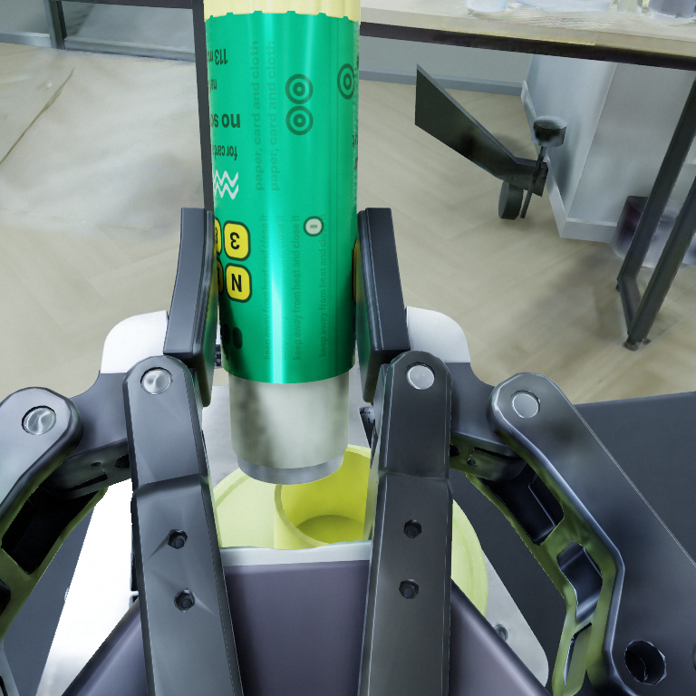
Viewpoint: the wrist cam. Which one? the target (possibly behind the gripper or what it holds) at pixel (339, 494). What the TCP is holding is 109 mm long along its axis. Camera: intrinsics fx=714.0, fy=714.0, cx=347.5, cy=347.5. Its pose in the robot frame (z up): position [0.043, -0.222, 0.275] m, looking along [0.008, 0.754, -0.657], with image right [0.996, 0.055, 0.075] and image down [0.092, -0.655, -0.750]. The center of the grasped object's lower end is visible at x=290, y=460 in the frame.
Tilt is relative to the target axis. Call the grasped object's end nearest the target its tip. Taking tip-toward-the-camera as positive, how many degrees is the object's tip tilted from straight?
23.7 degrees

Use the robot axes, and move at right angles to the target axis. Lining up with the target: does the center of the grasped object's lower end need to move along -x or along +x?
+x

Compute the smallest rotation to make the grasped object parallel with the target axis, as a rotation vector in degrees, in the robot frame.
[23, 5, 0]

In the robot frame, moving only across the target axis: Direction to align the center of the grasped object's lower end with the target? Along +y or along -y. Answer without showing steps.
-y

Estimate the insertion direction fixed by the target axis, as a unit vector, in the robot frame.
[0.00, 0.00, -1.00]

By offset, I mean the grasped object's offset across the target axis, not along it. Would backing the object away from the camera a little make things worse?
Yes

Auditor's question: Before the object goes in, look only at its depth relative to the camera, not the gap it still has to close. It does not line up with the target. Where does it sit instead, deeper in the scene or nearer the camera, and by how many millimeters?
Deeper in the scene, 2.9 mm

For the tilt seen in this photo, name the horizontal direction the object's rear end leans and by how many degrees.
Left, 3.9°

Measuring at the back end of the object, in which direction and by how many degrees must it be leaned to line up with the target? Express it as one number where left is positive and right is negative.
-3.9°
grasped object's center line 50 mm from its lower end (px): x=286, y=248
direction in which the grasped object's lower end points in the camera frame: [-0.01, 0.95, 0.30]
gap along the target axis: 7.9 mm
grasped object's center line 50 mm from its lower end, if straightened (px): x=296, y=289
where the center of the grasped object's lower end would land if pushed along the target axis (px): x=290, y=481
